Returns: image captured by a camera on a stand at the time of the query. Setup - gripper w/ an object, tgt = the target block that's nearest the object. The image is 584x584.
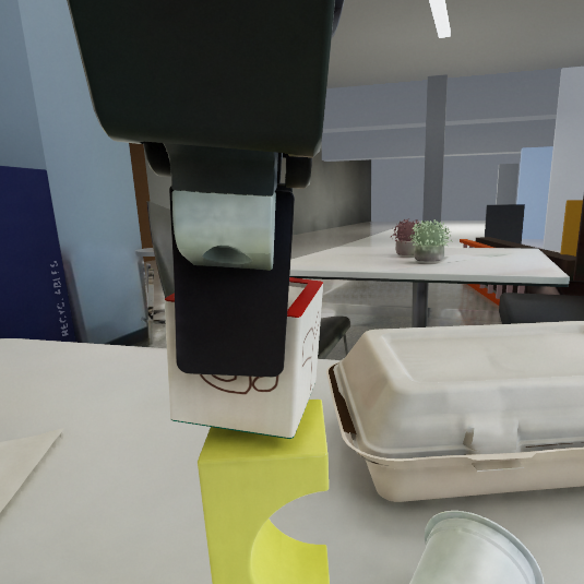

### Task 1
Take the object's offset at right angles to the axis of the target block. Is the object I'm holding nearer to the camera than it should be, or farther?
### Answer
It's farther than it should be.
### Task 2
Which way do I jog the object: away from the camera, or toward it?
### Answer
toward
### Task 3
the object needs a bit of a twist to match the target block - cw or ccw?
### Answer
ccw
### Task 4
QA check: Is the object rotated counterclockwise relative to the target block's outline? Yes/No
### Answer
No
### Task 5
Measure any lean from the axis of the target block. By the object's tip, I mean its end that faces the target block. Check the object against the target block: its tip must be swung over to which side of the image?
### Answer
Right
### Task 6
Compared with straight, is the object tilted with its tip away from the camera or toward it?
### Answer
It's tilted with its tip away from the camera.
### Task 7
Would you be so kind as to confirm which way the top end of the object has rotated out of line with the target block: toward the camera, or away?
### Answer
Toward
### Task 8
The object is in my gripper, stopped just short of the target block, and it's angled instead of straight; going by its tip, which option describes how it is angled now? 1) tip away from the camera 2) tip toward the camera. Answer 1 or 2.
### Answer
1
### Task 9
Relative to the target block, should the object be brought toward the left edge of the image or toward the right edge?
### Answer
It should be brought toward the right edge.
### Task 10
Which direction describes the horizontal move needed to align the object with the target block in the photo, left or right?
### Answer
Right
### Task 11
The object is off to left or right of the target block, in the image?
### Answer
Left
